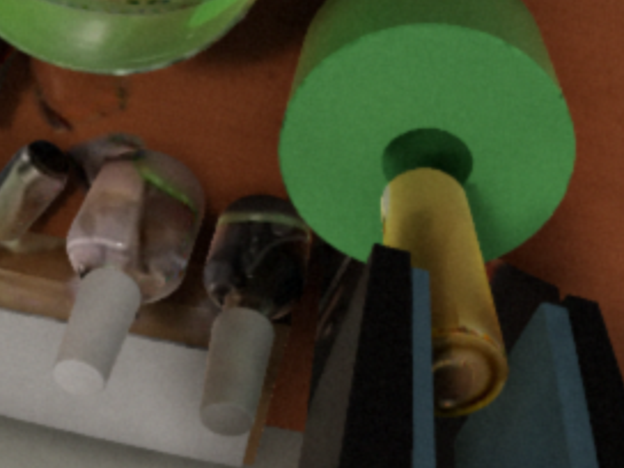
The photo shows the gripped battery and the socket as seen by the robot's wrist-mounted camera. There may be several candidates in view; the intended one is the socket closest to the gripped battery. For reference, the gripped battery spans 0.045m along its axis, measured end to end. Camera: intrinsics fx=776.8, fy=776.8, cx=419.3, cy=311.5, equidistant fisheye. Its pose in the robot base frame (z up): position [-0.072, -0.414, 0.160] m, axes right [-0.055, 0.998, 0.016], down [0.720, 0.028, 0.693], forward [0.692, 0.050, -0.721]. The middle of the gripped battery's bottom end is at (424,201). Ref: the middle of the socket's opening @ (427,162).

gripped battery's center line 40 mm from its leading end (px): (446,352)
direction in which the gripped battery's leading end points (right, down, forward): [-0.06, -0.58, 0.81]
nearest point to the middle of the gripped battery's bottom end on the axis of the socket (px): (430,219)
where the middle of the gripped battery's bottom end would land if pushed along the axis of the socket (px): (422,145)
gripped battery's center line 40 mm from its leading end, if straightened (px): (430,384)
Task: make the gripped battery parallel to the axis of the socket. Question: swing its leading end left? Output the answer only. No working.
no
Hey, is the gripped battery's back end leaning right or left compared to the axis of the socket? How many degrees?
right, 3°
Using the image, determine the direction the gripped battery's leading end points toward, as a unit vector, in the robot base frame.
[0.14, -0.04, -0.99]
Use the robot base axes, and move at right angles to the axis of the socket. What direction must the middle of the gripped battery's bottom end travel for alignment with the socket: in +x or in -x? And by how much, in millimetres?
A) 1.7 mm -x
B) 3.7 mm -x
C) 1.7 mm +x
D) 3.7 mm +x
D
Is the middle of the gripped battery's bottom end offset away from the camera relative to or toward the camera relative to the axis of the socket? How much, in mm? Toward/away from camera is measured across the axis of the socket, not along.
toward, 3.8 mm
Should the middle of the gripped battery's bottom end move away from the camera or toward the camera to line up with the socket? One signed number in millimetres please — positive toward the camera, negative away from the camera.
-3.8
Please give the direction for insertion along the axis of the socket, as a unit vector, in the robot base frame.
[0.00, 0.00, -1.00]
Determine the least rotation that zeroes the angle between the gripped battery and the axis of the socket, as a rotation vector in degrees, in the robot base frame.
[2, 8, 0]
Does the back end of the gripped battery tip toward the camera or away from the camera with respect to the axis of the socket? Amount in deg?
toward, 8°
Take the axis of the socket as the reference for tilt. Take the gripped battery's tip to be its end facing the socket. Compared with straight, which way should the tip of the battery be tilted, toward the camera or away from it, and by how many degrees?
Toward the camera, 8°
